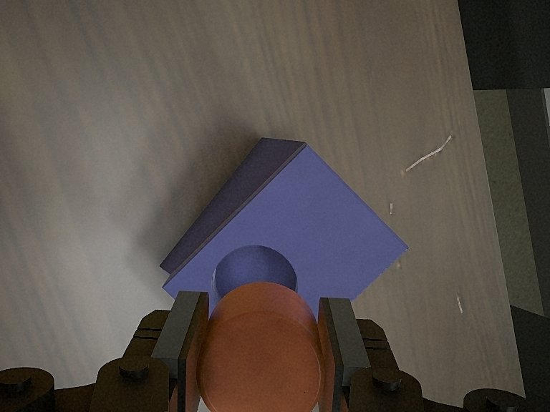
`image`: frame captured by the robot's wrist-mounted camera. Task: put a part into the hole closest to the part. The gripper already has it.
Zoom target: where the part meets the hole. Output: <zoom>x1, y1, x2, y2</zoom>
<zoom>160, 112, 460, 412</zoom>
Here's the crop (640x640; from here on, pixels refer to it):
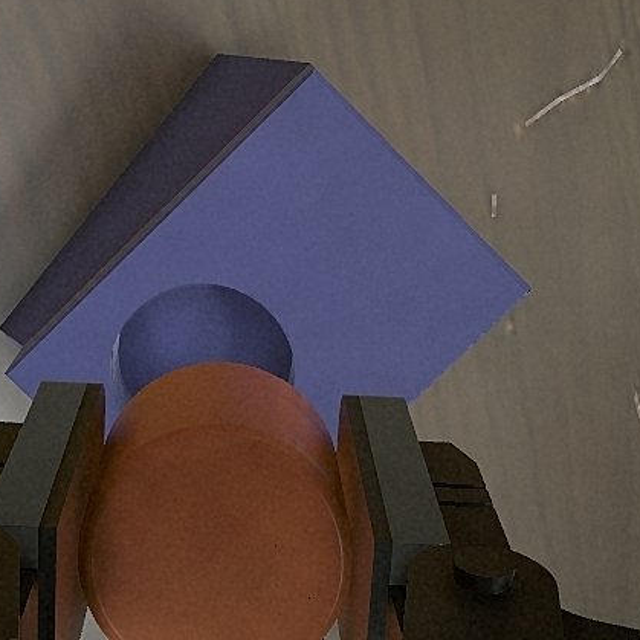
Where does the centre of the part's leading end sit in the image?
[219, 477]
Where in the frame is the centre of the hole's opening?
[202, 374]
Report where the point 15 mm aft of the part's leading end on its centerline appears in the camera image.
[216, 526]
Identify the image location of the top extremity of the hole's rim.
[201, 283]
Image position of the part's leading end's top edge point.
[218, 361]
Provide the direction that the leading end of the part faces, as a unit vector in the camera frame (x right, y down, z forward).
[0.00, -0.15, 0.99]
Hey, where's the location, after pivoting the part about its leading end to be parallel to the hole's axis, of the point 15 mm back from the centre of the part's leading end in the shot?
[215, 525]
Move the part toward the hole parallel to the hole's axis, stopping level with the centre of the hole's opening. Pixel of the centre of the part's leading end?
[231, 316]
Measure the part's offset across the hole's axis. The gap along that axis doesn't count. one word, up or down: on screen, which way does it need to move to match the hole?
down
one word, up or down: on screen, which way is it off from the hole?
up
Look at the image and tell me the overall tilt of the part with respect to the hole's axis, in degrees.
1
